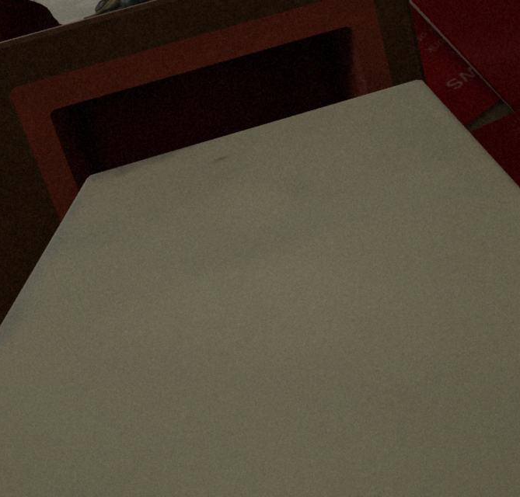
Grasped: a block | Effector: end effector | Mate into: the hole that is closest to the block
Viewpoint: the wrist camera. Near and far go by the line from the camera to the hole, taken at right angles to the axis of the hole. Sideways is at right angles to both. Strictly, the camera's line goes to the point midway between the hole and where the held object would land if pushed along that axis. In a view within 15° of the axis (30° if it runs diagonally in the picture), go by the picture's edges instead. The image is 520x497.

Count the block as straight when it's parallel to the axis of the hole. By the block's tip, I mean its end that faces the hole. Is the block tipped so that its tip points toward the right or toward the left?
Its tip points toward the right.
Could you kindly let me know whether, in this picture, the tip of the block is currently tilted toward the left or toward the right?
The tip is tilted toward the right.
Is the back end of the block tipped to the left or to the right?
left
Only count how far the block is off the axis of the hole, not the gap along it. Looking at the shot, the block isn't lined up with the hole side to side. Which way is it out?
Right
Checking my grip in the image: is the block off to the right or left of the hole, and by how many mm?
Right, 6 mm
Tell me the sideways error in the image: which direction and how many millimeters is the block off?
Right, 6 mm
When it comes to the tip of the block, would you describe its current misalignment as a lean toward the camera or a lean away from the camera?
Toward
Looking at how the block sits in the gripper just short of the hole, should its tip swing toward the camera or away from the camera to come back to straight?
Its tip should swing 4° away from the camera.
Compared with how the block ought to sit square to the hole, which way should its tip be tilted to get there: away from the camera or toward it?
Away from the camera
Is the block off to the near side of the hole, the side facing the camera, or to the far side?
far
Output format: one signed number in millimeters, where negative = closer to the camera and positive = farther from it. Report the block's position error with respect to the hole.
12
